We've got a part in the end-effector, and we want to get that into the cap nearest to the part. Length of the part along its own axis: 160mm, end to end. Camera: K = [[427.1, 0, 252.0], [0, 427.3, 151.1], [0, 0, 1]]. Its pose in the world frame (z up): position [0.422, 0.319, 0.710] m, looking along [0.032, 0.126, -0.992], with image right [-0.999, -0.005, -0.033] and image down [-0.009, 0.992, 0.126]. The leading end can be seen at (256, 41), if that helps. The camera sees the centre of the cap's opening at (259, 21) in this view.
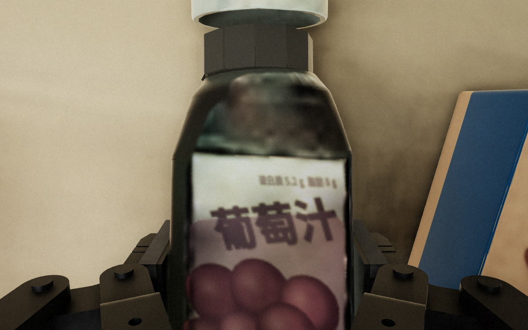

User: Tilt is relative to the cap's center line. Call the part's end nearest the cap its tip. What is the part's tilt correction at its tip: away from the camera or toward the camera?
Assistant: The tip needs 9° toward the camera.
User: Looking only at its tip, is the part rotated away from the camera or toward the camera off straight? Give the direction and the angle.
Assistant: Away from the camera, 9°
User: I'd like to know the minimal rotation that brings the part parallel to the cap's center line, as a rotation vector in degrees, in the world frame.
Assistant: [-9, 0, -1]
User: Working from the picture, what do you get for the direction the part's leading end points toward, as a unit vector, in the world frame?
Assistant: [0.02, -0.99, -0.16]
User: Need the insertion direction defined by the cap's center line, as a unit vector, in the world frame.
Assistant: [0.00, -1.00, 0.00]
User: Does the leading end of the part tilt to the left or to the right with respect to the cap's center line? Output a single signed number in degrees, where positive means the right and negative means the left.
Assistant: -1
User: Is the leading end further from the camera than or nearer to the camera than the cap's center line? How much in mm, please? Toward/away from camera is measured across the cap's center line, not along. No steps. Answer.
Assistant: 6 mm further
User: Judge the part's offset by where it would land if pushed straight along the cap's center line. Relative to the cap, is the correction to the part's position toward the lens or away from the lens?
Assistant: Toward the lens
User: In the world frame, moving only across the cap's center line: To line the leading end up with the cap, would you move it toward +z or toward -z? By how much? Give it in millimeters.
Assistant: 6 mm +z
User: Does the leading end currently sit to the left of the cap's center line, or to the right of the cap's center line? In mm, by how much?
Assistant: 1 mm left
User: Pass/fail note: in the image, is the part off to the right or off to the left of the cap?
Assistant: Off to the left
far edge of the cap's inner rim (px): (259, 30)
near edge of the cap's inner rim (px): (259, 8)
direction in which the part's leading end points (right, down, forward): [-0.01, -1.00, 0.03]
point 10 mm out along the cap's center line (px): (259, 53)
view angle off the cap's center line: 80°
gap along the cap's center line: 6 mm
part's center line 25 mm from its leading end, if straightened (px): (256, 116)
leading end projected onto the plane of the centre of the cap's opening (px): (256, 24)
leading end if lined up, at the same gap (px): (259, 38)
